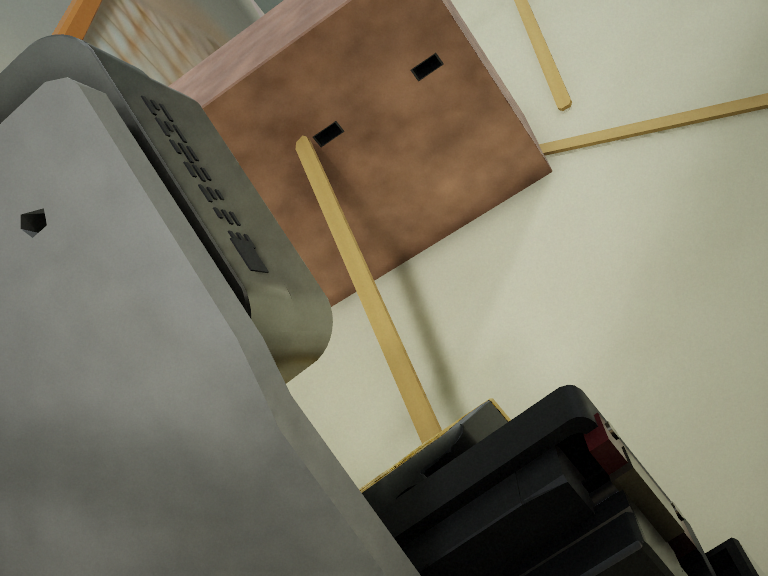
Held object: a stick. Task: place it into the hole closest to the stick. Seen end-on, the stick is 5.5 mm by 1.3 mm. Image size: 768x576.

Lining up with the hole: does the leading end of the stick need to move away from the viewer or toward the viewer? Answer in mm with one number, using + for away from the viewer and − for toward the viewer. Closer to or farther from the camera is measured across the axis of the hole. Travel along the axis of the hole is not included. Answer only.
-0.6
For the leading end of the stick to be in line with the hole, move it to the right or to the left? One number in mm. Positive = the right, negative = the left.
8.9
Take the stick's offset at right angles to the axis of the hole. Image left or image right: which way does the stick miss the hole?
Image left
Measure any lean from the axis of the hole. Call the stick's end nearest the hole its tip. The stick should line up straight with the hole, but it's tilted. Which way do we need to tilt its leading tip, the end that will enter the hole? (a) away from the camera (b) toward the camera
a
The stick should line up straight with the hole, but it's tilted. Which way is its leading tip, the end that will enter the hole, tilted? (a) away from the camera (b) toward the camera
b
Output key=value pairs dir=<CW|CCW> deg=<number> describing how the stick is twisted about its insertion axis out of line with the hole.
dir=CCW deg=11
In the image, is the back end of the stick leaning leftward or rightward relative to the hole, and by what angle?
Rightward, 14°
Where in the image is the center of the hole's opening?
[328, 134]
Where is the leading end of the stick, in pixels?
[300, 139]
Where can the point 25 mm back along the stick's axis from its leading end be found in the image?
[321, 186]
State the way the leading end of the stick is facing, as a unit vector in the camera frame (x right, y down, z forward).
[-0.31, -0.68, 0.66]
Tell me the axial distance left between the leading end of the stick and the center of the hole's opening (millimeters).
2.3 mm
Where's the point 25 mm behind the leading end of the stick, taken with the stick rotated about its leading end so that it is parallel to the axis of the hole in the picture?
[301, 177]
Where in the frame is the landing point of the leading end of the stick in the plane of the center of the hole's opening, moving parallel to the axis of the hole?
[300, 136]
